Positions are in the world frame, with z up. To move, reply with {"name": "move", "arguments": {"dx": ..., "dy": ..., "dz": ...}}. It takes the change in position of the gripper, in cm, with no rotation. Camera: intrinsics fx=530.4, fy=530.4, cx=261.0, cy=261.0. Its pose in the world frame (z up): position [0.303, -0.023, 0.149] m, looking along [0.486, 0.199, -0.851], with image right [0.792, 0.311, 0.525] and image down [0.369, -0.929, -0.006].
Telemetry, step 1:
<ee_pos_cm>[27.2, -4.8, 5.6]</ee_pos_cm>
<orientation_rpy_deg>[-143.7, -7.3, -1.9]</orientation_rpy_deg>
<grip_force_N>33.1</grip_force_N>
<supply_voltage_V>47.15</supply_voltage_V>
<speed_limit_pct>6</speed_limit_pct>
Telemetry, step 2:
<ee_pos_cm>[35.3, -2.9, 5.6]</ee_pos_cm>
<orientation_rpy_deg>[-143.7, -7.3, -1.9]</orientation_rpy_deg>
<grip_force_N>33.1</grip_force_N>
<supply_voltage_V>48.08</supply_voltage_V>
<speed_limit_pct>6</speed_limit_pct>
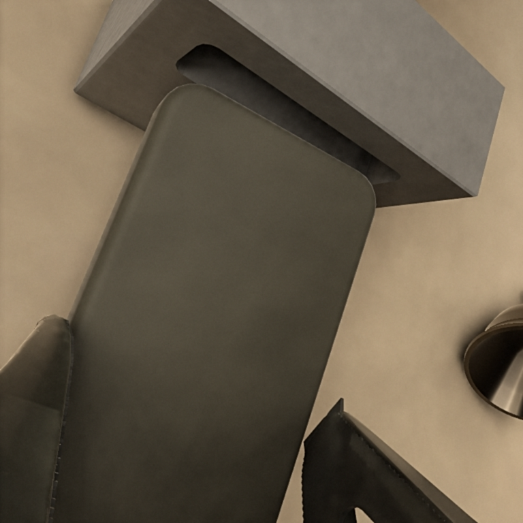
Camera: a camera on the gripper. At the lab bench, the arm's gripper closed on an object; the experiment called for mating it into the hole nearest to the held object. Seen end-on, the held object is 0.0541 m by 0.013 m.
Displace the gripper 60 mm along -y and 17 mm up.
{"name": "move", "arguments": {"dx": 0.0, "dy": -6.0, "dz": 1.7}}
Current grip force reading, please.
33.1 N
